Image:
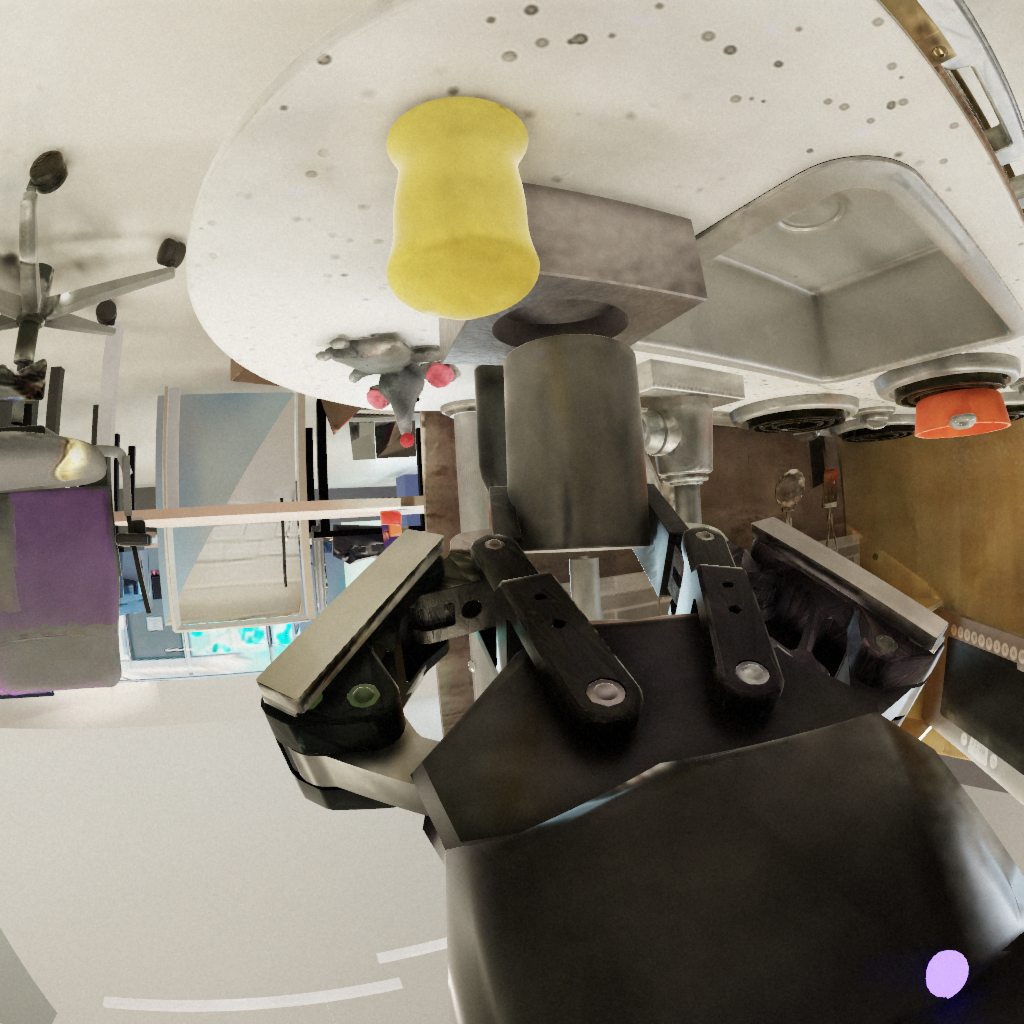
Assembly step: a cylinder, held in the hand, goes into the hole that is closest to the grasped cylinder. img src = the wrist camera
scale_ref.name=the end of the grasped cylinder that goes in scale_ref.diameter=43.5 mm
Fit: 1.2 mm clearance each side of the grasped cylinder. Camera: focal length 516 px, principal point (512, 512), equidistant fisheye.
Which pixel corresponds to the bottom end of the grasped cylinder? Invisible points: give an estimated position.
(569, 361)
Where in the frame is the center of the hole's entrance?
(560, 327)
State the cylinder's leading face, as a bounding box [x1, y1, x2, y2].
[503, 332, 635, 383]
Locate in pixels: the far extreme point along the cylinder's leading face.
(571, 383)
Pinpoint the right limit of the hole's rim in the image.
(628, 322)
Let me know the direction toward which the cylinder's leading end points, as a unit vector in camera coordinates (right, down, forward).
[-0.04, -0.99, 0.10]
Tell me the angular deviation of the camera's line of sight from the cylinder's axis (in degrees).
68°
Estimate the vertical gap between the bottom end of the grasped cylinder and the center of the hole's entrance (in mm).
12.1 mm
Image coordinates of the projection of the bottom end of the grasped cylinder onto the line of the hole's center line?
(563, 361)
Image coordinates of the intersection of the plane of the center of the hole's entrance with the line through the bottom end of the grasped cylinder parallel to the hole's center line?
(566, 327)
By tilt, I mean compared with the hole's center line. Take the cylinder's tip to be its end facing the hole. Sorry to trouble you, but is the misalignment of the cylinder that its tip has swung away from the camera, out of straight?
Yes
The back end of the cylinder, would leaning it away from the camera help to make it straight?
Yes
